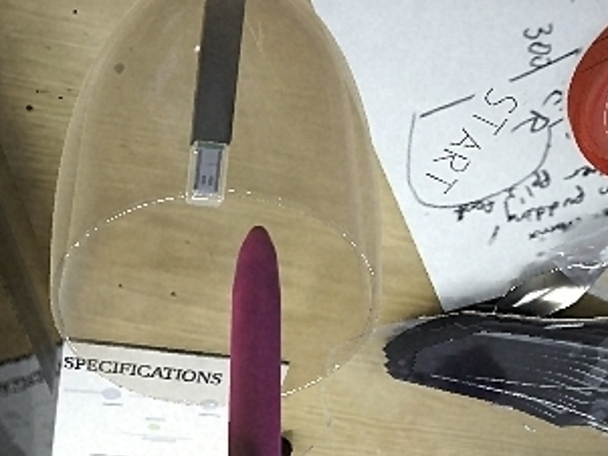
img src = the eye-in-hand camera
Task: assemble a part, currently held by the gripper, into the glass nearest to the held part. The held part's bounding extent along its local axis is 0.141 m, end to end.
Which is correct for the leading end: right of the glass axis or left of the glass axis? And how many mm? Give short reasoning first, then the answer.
Leading end at (258, 227), glass at (213, 313)
Gap along the axis ≈ 2.7 mm
Pushed straight in, it lands at (258, 217)
Its miss has a component of 44.7 px right
Scale that way ≈ 4.46 px/mm
Offset = 44.7 / 4.46 = 10.0 mm
Answer: right, 10.0 mm

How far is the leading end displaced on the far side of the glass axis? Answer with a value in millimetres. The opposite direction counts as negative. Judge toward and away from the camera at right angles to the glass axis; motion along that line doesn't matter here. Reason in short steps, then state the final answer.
Leading end at (258, 227), glass at (213, 313)
Gap along the axis ≈ 2.7 mm
Pushed straight in, it lands at (258, 217)
Its miss has a component of 94.7 px towards the camera
Scale that way ≈ 3.06 px/mm
Offset = 94.7 / 3.06 = 30.9 mm
Answer: -30.9

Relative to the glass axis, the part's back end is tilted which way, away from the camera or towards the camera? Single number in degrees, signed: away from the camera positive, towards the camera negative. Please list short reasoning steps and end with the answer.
Leading end at (258, 227)
50 mm back along its center line: (255, 436)
If it were straight, that would be at (260, 424)
The difference has a component of 13.0 px away from the camera
At about 2.95 px/mm, that's 13.0 / 2.95 = 4.4 mm
Its back end leans asin(4.4 / 50) = 5° that way, so its leading end points towards the camera
Answer: 5
